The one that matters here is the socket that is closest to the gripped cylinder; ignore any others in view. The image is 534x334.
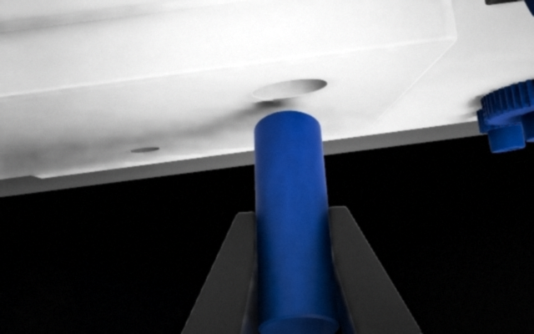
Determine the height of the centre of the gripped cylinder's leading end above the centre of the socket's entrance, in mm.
7 mm
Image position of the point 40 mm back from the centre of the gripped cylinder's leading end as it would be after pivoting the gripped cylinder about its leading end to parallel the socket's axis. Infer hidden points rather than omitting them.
(310, 297)
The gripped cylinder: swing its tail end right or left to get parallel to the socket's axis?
right
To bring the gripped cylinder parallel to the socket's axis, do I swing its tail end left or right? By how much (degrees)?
right, 4 degrees
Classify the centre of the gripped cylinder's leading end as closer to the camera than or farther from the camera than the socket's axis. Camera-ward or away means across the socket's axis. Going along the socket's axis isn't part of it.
farther
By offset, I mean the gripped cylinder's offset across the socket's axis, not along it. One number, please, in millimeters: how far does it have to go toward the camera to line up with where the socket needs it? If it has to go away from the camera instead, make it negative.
+11 mm
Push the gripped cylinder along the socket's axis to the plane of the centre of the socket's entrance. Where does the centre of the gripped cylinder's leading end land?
(283, 101)
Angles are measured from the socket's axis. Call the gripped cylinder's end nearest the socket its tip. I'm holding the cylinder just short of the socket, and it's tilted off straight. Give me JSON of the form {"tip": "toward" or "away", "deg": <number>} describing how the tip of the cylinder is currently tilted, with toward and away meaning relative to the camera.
{"tip": "away", "deg": 27}
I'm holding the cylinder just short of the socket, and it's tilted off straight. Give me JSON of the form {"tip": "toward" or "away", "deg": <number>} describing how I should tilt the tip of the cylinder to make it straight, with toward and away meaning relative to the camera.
{"tip": "toward", "deg": 27}
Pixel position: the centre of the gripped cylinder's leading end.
(287, 130)
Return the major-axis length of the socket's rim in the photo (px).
75 px
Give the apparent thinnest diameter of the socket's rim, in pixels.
17 px
